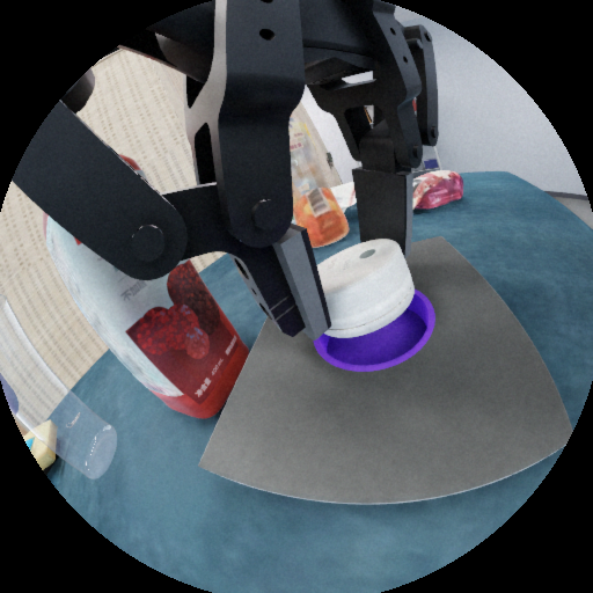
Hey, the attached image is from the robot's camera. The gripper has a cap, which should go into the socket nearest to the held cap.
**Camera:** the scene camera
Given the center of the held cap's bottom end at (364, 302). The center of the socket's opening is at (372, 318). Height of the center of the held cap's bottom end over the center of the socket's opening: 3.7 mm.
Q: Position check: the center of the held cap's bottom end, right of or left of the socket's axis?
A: Left
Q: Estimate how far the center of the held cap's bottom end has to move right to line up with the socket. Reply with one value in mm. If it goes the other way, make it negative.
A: 1
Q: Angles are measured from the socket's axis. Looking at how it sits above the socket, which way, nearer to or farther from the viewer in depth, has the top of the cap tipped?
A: Away from the viewer
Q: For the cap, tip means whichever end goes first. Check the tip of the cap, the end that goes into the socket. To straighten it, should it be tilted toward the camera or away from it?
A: Away from it
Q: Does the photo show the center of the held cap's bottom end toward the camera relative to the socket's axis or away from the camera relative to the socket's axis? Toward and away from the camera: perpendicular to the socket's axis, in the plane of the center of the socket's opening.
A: Away
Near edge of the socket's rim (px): (382, 363)
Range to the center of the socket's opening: 8.1 cm
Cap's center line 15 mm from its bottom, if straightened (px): (354, 268)
